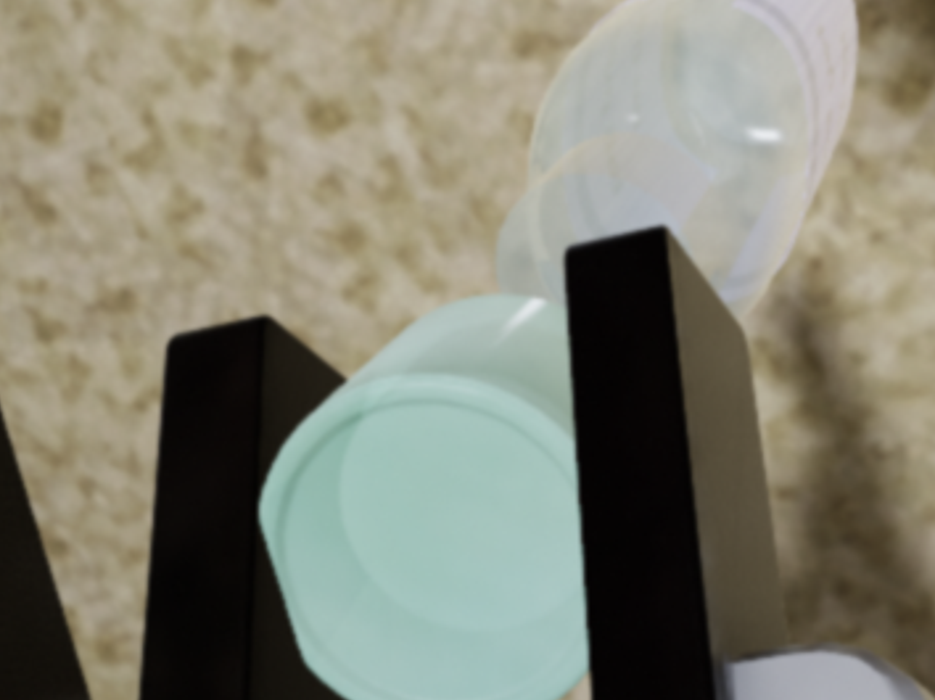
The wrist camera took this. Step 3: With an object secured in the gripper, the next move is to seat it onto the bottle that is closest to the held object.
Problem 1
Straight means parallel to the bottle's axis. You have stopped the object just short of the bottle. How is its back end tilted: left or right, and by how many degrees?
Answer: Right, 5.1°
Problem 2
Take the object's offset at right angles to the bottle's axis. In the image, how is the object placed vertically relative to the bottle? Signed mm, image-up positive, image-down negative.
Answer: -5 mm
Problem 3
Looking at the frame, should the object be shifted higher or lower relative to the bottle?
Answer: Higher
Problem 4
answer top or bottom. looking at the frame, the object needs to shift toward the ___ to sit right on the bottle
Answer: top
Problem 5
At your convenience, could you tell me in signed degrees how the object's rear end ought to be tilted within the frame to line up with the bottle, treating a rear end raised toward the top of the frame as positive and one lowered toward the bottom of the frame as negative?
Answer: -6.9°
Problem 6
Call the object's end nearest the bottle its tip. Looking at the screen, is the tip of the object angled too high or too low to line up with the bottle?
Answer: Too low
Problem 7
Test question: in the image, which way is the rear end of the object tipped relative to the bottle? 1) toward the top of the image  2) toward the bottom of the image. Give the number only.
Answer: 1
